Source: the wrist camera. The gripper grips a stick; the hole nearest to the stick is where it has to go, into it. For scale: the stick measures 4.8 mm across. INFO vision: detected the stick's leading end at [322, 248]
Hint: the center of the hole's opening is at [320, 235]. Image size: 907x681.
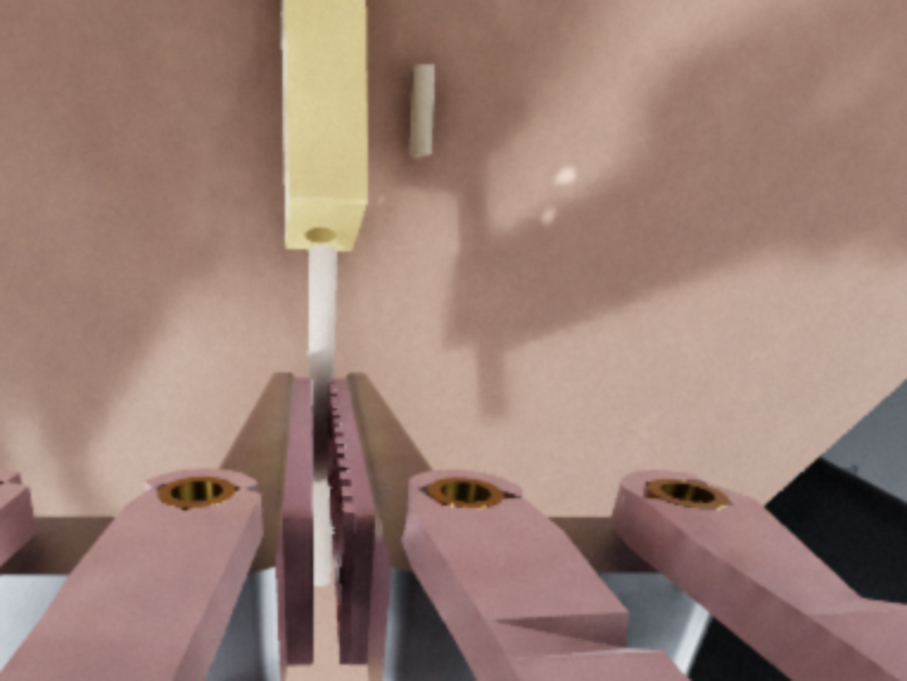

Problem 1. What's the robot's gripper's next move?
Tilt the stick's rear end 13° to the near side, pivoting on its leading end. Move the stick 3 mm to the far side. Then guide it straight in.
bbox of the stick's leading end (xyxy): [309, 245, 336, 251]
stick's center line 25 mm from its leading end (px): [320, 396]
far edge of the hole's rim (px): [320, 243]
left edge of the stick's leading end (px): [309, 248]
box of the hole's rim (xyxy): [304, 227, 336, 243]
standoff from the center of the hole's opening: 4 mm
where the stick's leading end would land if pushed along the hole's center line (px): [322, 227]
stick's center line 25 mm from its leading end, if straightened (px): [324, 393]
